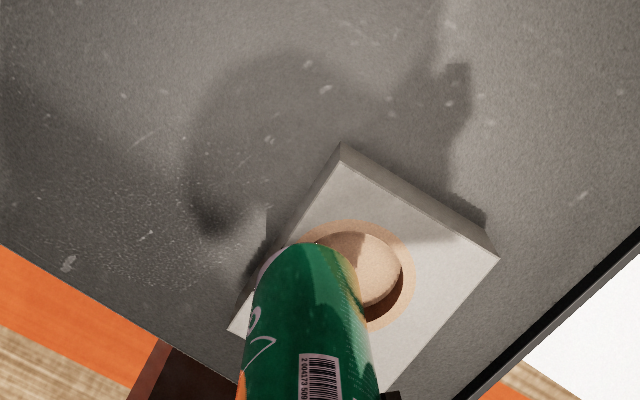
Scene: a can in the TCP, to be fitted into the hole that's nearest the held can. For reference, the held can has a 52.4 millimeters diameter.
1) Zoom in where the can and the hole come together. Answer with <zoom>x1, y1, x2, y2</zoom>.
<zoom>90, 30, 460, 400</zoom>
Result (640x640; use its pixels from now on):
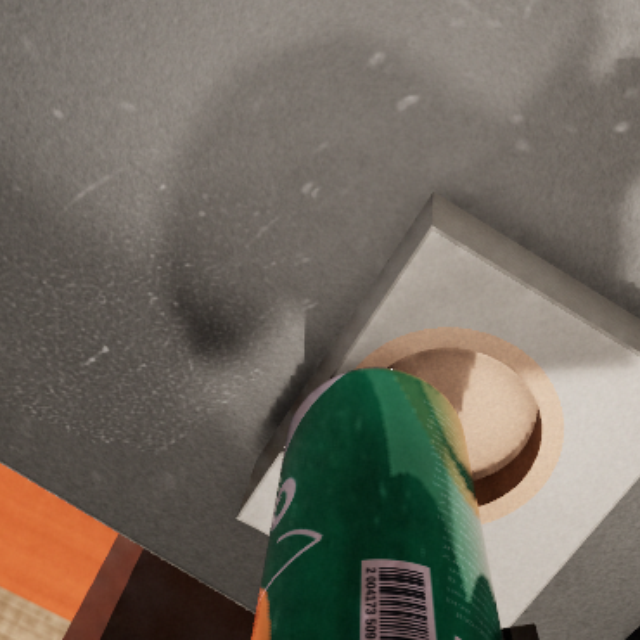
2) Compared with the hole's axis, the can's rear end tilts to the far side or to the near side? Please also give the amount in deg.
1° to the near side
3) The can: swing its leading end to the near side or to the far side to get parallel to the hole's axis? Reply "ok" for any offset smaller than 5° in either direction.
ok
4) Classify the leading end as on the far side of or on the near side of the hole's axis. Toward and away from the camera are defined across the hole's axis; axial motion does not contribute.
far side
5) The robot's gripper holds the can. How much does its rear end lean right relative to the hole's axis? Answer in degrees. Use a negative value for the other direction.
4
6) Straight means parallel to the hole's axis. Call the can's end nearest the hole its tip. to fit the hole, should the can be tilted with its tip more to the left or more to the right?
right
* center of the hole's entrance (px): [448, 432]
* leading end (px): [375, 435]
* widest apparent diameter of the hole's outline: 187 px
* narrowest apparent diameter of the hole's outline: 162 px
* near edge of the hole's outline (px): [454, 348]
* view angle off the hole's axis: 30°
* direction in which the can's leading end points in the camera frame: [-0.03, -0.35, 0.93]
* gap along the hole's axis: 3 mm
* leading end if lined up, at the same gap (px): [448, 437]
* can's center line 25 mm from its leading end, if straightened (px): [369, 482]
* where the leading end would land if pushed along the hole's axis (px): [376, 431]
